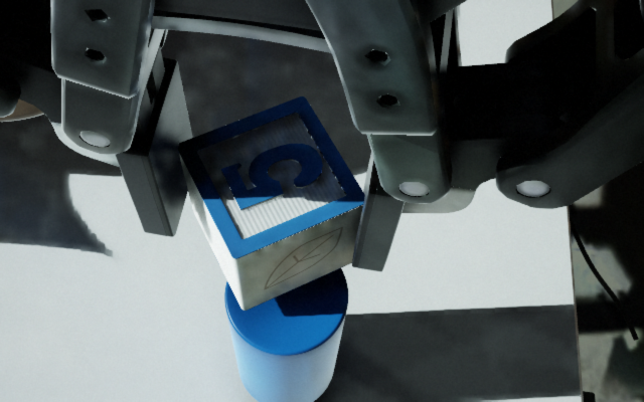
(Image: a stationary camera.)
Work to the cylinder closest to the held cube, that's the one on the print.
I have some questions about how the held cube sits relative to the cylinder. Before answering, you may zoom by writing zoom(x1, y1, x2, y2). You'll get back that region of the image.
zoom(120, 60, 430, 370)
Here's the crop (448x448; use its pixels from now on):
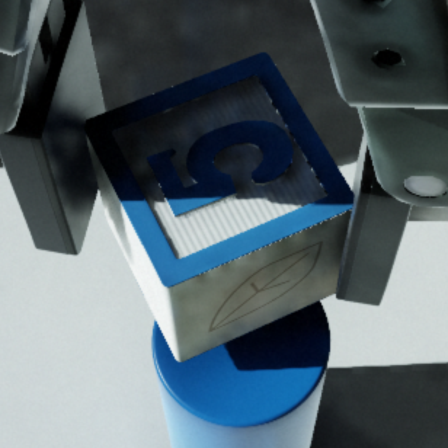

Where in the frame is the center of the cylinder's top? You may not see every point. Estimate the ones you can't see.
x=241, y=337

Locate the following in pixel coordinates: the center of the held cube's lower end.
x=223, y=251

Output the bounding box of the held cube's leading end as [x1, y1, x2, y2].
[104, 149, 345, 365]

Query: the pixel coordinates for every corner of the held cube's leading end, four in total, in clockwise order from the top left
x=104, y=215, x=267, y=149, x=345, y=289, x=175, y=365

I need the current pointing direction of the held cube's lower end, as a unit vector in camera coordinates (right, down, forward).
[-0.04, 0.47, 0.88]

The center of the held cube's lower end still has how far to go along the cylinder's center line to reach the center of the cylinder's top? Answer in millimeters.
5.3 mm

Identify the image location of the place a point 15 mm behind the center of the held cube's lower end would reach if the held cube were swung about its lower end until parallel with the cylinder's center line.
x=223, y=210

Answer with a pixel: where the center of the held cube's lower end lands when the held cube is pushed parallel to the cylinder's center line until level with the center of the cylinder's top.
x=223, y=265

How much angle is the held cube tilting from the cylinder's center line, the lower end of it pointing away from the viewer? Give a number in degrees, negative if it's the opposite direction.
-1

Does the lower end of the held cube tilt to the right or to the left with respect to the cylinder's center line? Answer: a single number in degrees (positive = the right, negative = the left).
1

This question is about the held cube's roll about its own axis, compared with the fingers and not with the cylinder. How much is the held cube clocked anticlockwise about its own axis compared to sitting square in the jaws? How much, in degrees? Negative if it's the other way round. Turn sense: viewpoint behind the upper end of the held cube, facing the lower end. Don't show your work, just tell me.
36

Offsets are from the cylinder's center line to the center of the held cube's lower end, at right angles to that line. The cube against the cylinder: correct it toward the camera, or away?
toward the camera

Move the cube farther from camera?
No

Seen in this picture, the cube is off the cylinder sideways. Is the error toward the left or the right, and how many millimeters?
Toward the left, 3.1 mm

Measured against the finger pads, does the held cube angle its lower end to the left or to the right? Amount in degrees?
0 deg
